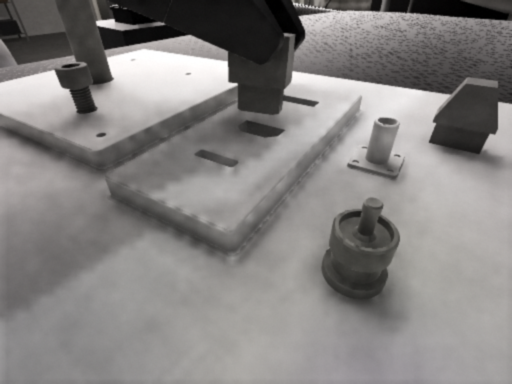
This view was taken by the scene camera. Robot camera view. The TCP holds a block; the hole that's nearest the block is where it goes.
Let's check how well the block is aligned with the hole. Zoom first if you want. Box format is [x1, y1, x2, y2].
[200, 40, 310, 150]
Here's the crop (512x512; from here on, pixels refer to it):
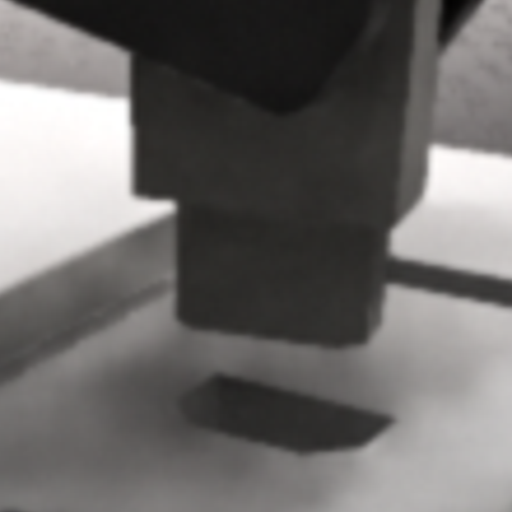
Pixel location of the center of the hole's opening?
(275, 414)
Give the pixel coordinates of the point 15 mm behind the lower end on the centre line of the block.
(285, 131)
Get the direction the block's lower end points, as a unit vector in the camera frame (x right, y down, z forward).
[-0.04, 0.84, 0.55]
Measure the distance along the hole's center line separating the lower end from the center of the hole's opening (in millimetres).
7.9 mm
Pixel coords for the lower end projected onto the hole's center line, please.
(275, 326)
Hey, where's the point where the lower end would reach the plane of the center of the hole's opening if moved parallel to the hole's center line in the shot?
(275, 412)
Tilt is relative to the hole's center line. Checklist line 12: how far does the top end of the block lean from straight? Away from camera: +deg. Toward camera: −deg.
4°
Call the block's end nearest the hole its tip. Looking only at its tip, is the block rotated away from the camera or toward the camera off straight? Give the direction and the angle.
Toward the camera, 4°
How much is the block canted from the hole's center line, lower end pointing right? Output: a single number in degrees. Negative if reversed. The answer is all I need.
-3
